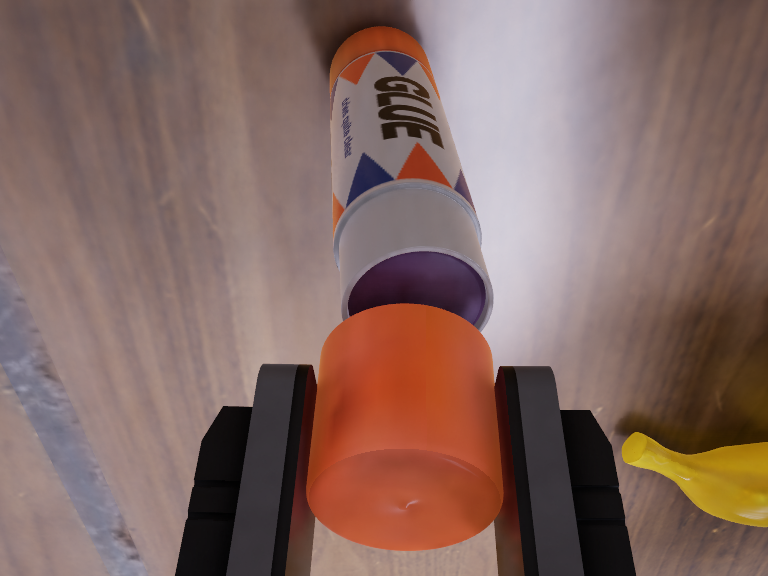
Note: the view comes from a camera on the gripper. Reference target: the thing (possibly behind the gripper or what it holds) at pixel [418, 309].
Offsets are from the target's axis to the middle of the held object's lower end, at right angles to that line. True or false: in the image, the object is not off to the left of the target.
False
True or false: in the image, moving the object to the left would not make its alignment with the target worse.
False
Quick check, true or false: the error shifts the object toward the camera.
False
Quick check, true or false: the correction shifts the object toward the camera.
True
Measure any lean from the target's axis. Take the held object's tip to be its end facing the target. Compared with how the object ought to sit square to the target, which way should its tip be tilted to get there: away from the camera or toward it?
Away from the camera
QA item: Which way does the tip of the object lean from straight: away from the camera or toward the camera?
The tip leans 3° toward the camera.
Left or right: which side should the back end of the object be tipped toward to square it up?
Right
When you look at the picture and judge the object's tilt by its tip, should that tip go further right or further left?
The tip should go further left.
